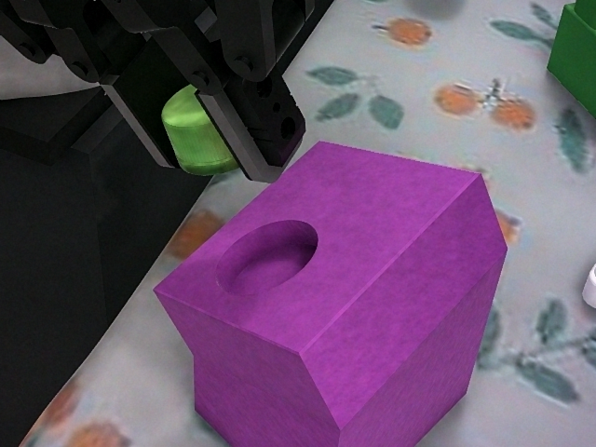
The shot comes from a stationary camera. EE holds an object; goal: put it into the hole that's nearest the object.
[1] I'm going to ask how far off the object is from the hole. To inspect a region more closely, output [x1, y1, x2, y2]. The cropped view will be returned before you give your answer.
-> [140, 110, 420, 390]
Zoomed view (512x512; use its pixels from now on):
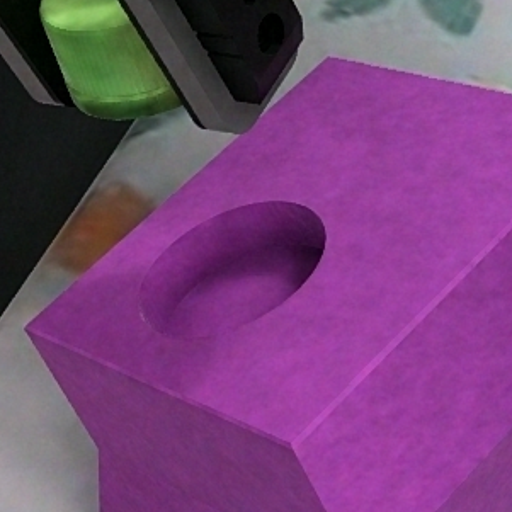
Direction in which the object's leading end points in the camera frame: [0.28, 0.78, 0.56]
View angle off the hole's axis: 57.1°
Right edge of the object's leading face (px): (245, 30)

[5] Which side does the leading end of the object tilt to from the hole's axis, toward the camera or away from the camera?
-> Away

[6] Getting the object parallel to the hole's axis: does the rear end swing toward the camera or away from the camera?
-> Away
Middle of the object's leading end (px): (159, 65)

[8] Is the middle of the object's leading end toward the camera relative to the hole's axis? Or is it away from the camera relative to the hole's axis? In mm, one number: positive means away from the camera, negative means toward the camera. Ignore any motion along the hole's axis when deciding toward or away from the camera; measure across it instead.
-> 12.2
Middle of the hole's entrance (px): (230, 267)
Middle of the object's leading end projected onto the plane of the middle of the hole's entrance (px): (238, 219)
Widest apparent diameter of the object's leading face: 186 px
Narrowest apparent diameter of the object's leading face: 89 px

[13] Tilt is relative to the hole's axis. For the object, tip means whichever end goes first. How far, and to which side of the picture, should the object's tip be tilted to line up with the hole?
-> 5.2° to the right
